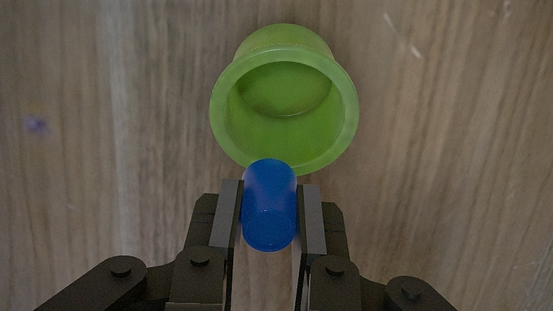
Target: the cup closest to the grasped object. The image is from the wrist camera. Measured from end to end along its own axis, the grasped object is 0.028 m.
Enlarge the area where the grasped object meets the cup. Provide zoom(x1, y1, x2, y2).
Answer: zoom(110, 0, 410, 300)
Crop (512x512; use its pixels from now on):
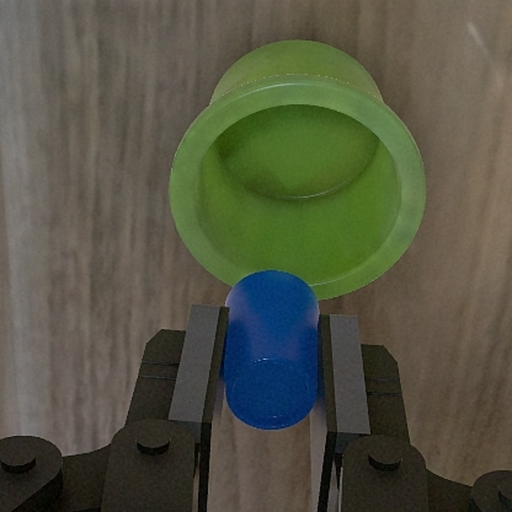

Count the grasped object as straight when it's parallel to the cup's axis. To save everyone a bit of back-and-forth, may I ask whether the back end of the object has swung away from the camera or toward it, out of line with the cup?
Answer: Toward

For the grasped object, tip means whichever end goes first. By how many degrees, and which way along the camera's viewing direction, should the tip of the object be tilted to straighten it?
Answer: 5° toward the camera

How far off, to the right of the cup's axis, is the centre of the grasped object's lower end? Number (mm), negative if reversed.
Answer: -4.9

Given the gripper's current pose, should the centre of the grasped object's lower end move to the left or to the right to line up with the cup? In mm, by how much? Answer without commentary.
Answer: 4.9 mm right

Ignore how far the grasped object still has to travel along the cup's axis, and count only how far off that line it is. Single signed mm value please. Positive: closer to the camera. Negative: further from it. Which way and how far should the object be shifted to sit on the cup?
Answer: 14.8

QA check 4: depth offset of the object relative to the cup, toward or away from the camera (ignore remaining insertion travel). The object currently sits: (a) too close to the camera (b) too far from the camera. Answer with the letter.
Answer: b
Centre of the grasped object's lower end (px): (271, 310)
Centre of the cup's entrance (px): (297, 199)
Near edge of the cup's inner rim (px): (298, 105)
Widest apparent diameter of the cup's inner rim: 208 px
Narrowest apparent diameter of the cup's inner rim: 178 px
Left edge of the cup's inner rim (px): (193, 199)
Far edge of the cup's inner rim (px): (296, 284)
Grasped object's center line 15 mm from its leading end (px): (271, 353)
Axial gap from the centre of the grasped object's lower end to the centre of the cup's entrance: 17.3 mm
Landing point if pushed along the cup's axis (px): (272, 260)
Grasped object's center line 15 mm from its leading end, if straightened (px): (270, 358)
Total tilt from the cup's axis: 5°
